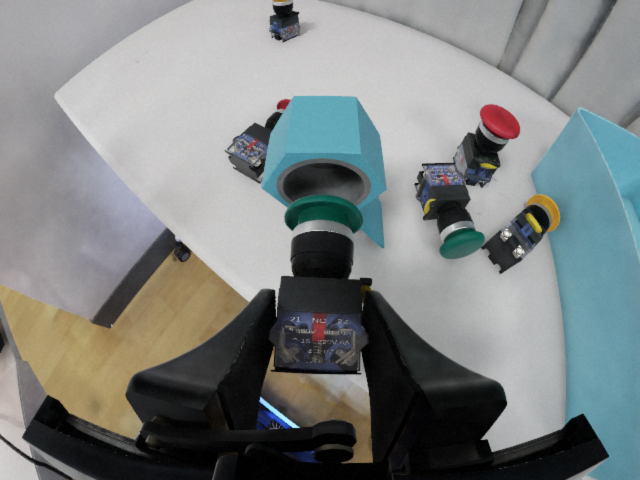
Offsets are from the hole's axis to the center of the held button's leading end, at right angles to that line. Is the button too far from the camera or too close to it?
Too close to the camera, by 3.4 mm.
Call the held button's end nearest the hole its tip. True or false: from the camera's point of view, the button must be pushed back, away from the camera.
True
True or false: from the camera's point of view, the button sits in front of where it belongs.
True
